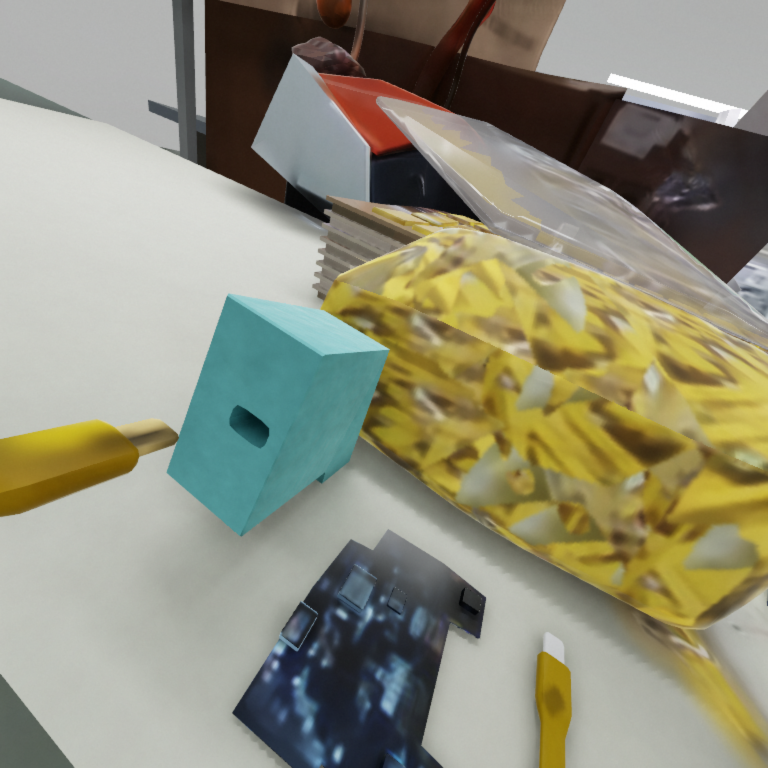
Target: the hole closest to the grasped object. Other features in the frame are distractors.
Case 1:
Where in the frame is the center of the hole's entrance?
[248, 426]
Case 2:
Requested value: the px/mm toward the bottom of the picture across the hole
4.2
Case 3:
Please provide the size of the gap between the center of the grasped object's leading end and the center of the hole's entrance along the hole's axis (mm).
22.6 mm
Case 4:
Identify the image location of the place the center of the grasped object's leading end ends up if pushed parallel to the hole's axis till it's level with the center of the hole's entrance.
[262, 404]
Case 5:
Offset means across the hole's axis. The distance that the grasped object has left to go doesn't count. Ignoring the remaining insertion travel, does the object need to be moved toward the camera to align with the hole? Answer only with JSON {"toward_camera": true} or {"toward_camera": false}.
{"toward_camera": false}
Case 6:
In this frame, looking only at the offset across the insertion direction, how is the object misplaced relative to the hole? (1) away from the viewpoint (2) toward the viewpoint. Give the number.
2
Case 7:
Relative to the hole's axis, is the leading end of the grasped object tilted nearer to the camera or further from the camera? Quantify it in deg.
nearer, 1°
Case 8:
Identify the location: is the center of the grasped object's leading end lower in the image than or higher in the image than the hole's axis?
higher
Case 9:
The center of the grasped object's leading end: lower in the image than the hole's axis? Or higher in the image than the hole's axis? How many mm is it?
higher, 4.1 mm
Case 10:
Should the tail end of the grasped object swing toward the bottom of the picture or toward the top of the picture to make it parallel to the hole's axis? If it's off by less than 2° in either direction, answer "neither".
neither
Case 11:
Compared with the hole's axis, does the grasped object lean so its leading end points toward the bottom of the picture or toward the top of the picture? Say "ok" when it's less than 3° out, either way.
ok
